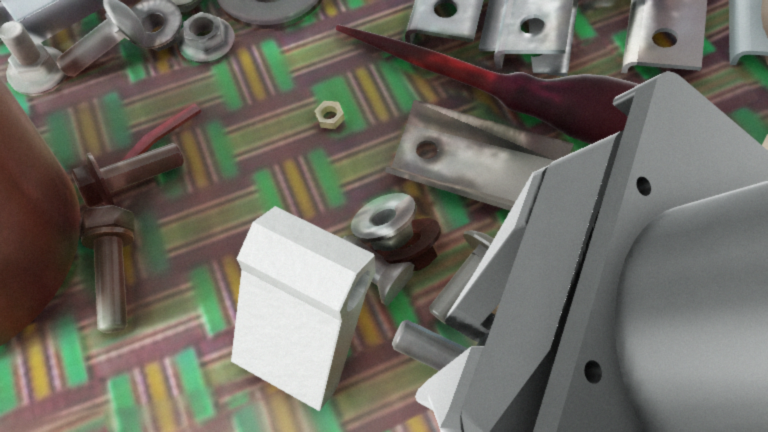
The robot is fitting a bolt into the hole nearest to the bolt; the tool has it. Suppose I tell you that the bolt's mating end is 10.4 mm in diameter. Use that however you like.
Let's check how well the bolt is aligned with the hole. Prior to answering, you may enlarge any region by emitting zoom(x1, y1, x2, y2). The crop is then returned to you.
zoom(280, 200, 460, 380)
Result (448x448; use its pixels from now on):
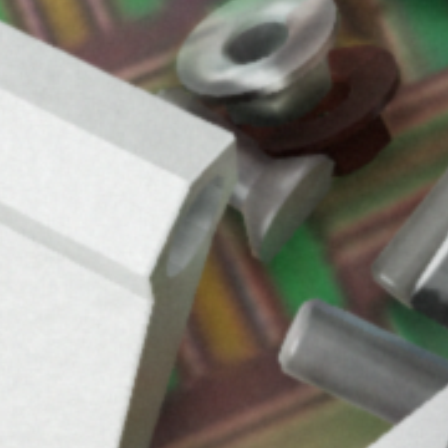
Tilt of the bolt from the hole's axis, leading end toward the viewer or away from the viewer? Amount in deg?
15° toward
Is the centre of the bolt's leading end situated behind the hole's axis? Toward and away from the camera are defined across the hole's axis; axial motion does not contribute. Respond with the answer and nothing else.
yes
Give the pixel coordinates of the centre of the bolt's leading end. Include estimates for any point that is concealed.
(292, 330)
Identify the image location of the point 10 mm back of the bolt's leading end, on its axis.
(363, 364)
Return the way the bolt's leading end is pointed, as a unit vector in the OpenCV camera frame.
[-0.90, -0.43, 0.00]
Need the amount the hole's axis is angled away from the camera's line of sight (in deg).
76
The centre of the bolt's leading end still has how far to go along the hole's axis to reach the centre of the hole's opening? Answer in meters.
0.0161 m
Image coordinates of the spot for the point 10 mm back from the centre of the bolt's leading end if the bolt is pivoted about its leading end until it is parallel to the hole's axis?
(362, 366)
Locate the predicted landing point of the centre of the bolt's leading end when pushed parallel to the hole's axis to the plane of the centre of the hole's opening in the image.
(182, 274)
